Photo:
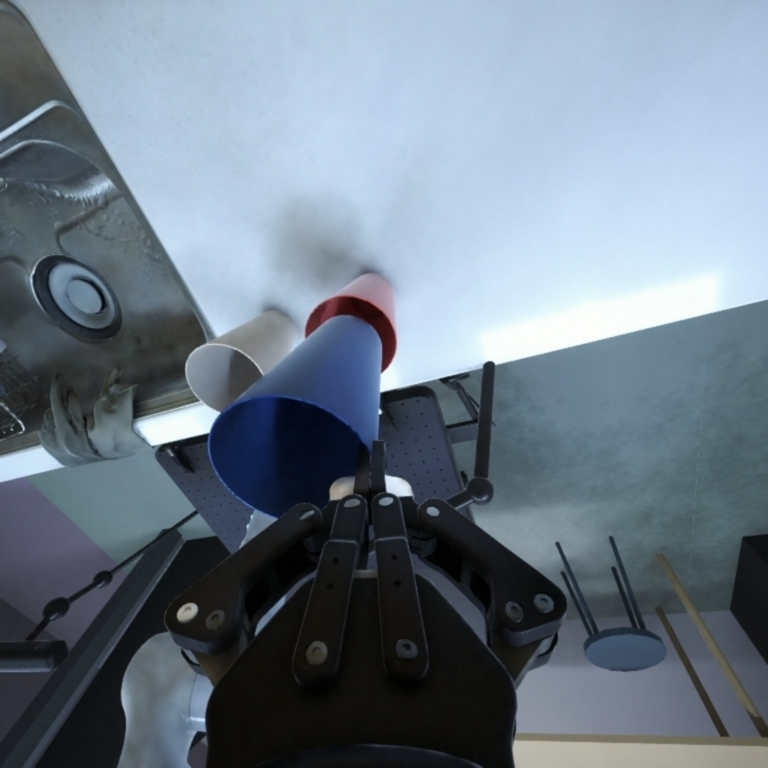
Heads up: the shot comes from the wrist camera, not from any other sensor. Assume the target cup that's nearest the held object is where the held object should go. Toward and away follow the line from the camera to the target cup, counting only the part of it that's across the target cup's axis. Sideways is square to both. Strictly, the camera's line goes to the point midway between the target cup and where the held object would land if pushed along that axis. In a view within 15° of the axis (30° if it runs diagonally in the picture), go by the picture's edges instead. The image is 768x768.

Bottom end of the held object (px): (349, 346)
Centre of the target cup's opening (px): (350, 341)
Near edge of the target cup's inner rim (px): (369, 301)
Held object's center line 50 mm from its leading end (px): (336, 373)
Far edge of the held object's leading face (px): (336, 371)
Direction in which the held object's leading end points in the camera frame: [0.12, -0.51, 0.85]
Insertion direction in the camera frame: [0.11, -0.50, 0.86]
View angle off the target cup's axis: 26.2°
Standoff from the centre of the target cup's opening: 26.1 mm
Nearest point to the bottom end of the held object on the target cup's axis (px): (344, 353)
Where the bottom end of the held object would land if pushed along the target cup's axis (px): (354, 335)

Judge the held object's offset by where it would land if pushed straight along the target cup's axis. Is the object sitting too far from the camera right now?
No

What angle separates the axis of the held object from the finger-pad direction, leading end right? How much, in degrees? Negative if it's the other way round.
6.5
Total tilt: 0.5°
